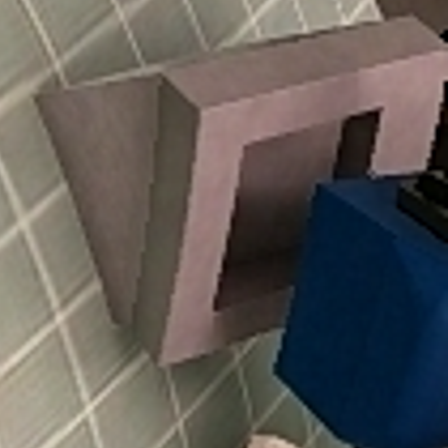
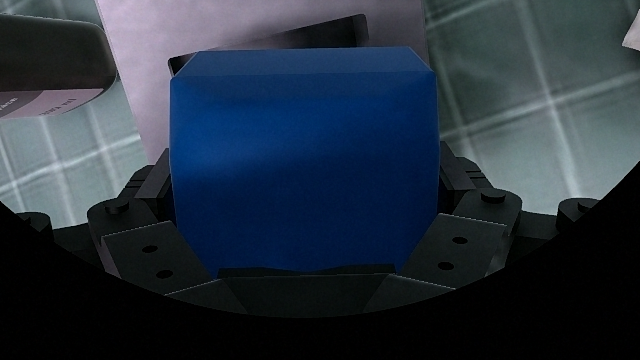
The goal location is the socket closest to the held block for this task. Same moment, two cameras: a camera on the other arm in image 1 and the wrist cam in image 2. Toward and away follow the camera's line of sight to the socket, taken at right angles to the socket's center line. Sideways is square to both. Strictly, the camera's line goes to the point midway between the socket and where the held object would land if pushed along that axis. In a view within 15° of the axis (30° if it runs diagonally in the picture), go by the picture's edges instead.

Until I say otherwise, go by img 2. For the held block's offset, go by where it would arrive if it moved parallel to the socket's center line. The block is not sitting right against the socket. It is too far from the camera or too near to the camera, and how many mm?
Too near to the camera, by 3 mm.

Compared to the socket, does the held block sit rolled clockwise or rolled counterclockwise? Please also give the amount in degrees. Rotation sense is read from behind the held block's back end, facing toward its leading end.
clockwise, 10°

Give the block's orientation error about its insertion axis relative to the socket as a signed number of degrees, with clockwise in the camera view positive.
10°

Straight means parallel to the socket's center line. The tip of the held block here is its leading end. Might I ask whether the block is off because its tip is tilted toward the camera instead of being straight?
No

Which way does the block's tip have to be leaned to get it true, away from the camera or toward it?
Toward

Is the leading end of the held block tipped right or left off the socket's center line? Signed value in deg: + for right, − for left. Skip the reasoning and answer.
+10

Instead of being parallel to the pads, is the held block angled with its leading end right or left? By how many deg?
0°
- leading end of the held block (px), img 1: (355, 272)
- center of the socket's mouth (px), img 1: (299, 212)
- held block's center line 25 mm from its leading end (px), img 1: (405, 312)
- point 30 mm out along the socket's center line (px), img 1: (348, 271)
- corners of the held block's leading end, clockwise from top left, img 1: (315, 183), (428, 170), (384, 347), (272, 374)
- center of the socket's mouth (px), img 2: (288, 129)
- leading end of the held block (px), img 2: (306, 151)
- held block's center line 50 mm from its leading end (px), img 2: (307, 222)
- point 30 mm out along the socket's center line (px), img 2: (306, 159)
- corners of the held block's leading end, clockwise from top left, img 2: (194, 51), (412, 46), (404, 239), (213, 244)
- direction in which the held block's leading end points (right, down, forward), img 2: [-0.02, -0.37, 0.93]
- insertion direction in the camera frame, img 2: [-0.23, -0.39, 0.89]
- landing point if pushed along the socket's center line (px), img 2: (288, 121)
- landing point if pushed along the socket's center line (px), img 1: (305, 211)

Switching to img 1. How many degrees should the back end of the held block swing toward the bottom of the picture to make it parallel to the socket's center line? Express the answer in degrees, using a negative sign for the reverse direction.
+11
